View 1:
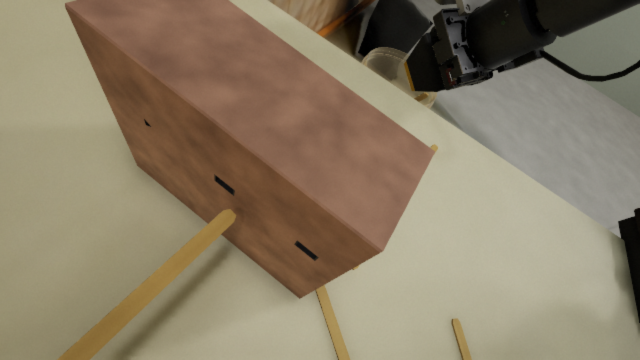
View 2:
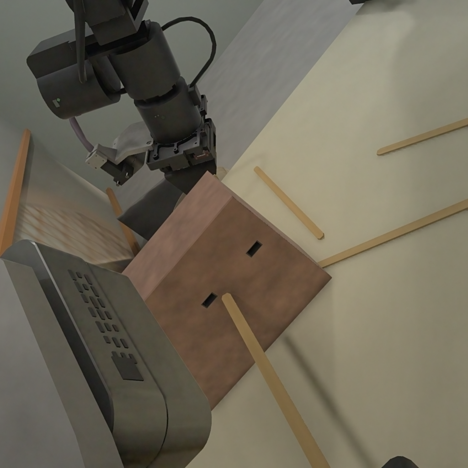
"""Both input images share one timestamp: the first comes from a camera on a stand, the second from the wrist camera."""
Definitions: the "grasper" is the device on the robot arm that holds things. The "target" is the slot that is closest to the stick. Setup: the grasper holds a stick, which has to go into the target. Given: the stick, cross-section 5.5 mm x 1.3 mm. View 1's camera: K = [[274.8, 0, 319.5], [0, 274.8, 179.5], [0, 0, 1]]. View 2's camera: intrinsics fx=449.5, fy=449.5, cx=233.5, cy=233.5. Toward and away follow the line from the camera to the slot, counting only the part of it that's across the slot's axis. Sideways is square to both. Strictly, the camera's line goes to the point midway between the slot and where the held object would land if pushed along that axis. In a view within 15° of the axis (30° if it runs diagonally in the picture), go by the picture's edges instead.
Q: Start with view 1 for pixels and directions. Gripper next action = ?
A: Twist the stick 19.8° counterclockwise, as seen from its back end. Shift the stick 9 mm up in the image. Then push it straight in.
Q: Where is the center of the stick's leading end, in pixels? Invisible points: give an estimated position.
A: [232, 212]
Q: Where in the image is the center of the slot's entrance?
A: [224, 185]
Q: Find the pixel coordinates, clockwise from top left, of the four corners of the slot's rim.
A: [215, 175], [233, 189], [232, 194], [215, 181]
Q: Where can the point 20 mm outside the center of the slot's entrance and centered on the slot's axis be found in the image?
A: [179, 224]
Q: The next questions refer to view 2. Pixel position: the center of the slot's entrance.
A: [209, 300]
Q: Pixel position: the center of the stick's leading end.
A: [225, 295]
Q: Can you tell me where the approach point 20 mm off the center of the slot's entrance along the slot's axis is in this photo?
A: [220, 320]
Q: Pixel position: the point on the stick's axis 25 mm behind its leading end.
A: [240, 322]
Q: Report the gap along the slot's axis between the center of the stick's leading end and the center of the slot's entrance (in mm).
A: 5
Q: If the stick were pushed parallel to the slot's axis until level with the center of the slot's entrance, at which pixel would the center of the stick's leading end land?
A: [222, 290]
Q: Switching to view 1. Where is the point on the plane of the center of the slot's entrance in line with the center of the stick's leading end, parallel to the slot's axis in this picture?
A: [242, 202]
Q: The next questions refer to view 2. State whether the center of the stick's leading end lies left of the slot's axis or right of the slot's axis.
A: right
